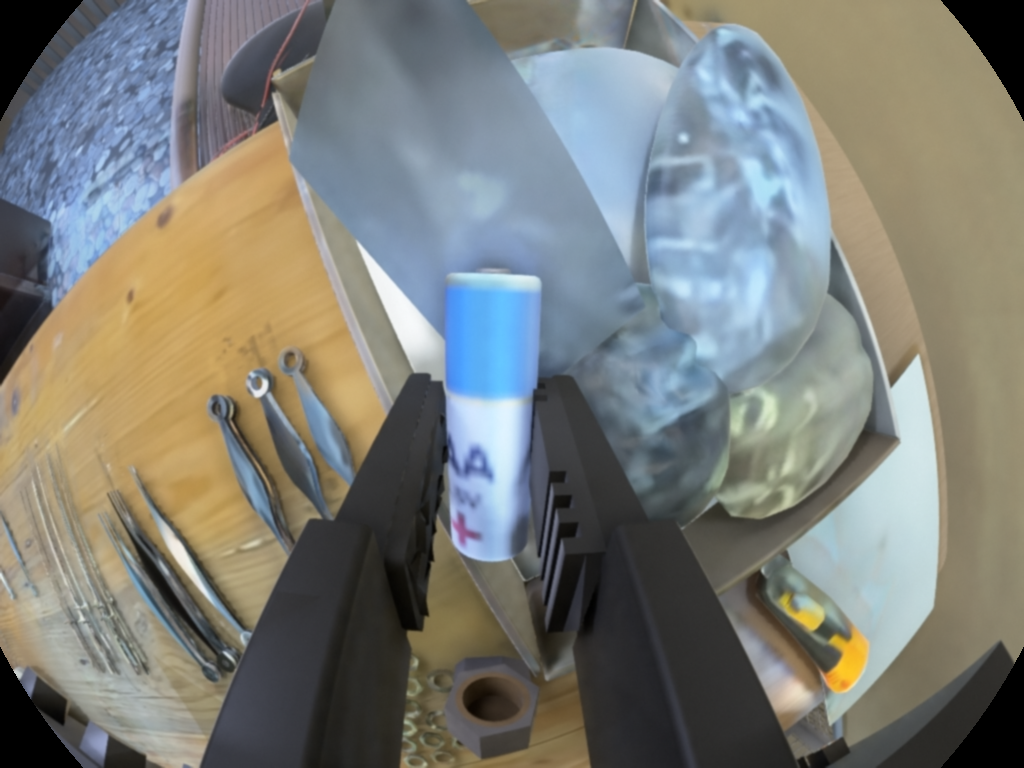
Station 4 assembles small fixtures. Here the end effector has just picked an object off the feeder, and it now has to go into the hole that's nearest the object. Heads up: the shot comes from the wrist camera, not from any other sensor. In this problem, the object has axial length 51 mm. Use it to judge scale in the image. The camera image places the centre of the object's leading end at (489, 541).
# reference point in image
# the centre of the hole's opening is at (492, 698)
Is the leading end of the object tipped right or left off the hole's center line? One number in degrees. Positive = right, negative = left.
0

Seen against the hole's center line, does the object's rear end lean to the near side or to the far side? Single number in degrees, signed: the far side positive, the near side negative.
-3

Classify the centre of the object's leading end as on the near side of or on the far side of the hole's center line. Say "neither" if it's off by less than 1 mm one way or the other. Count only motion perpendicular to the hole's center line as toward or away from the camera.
Near side
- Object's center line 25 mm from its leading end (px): (491, 425)
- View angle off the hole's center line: 31 degrees
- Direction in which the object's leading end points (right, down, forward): [-0.03, 0.96, 0.28]
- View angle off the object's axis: 51 degrees
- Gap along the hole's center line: 63.0 mm
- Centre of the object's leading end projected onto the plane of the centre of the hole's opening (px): (491, 704)
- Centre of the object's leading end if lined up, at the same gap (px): (491, 535)
